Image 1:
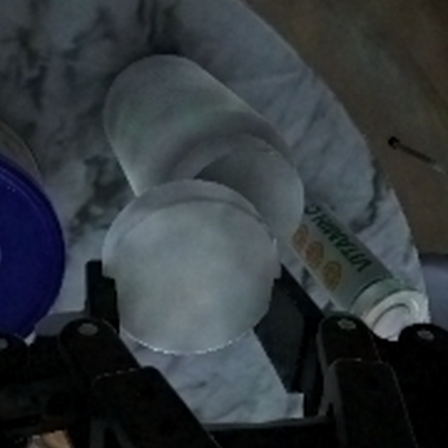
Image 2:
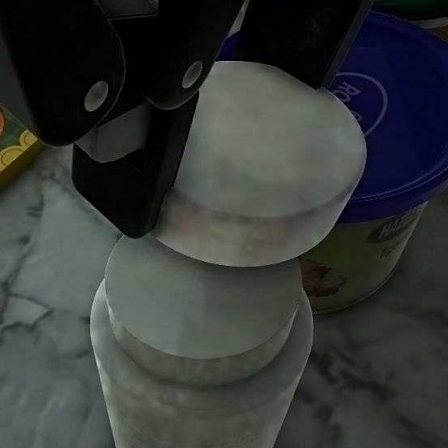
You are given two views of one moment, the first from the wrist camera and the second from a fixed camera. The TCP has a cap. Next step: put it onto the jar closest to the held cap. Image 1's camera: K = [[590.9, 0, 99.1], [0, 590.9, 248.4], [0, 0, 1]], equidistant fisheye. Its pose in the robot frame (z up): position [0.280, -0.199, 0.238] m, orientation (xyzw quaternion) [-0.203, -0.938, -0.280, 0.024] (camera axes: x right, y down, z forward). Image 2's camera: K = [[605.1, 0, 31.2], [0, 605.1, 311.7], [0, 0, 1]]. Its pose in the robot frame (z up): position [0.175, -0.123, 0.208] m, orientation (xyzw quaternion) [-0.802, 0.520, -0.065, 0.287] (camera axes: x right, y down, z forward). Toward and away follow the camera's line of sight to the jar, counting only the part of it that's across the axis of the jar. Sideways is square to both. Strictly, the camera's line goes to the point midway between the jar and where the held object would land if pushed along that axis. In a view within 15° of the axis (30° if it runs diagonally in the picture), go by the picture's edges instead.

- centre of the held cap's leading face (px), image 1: (186, 258)
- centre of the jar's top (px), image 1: (242, 214)
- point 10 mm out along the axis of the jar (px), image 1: (255, 231)
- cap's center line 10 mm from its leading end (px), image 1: (192, 275)
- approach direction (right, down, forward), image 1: [-0.16, -0.52, 0.84]
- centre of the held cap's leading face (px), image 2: (228, 181)
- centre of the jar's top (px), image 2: (199, 274)
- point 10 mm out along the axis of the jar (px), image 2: (201, 245)
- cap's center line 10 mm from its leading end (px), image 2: (240, 145)
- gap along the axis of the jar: 0.0075 m
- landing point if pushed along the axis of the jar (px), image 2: (226, 204)
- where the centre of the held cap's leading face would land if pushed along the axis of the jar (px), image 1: (179, 244)
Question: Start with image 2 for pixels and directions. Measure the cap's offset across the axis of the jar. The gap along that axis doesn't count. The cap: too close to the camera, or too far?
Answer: Too far
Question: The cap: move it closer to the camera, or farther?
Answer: Closer
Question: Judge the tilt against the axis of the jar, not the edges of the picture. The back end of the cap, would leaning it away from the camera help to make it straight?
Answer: No
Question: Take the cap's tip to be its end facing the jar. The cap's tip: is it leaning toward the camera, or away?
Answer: toward
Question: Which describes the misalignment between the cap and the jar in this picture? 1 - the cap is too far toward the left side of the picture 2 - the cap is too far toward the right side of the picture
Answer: 2
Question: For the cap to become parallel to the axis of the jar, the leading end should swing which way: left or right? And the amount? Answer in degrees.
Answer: 9 deg right
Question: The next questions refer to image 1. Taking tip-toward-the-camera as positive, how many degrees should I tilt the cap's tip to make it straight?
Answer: 9 degrees
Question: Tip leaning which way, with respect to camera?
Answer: Away from the camera.
